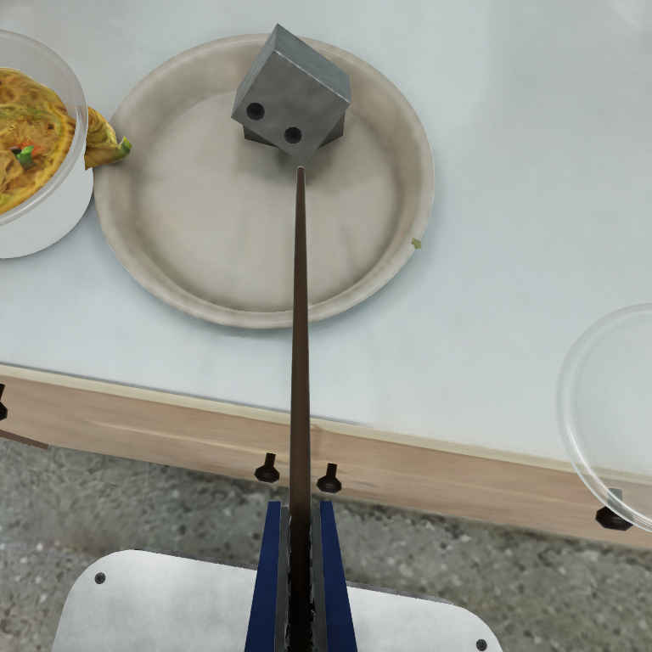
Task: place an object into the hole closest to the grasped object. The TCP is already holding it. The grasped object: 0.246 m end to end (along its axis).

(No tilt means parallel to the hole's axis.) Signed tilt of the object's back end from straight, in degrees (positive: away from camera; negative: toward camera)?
+7°
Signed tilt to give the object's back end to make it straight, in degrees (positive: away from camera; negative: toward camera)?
-7°
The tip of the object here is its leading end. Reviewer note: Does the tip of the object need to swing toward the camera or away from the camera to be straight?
The tip needs to swing 7° away from the camera.
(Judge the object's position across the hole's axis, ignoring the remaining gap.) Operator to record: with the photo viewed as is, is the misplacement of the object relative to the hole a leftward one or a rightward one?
Rightward
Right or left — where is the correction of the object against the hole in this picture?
Left
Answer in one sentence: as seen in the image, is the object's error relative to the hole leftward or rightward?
Its error is rightward.
